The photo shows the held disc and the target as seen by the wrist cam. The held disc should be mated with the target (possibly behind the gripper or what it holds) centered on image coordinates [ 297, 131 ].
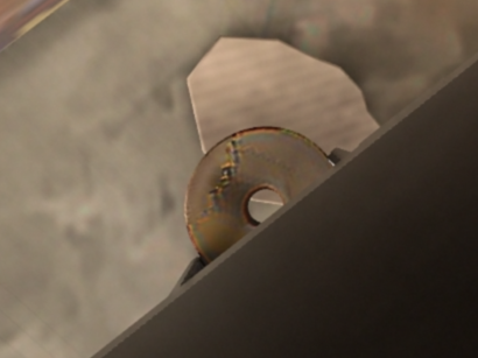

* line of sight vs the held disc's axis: 19°
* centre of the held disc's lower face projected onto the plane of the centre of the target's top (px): [254, 180]
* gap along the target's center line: 38 mm
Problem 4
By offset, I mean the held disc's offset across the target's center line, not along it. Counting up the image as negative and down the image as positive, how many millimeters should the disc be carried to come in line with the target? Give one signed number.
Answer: -26 mm
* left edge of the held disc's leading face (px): [185, 208]
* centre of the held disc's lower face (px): [265, 205]
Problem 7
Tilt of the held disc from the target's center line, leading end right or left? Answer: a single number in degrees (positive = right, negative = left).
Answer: 7
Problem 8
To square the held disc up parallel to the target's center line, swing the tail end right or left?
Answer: right
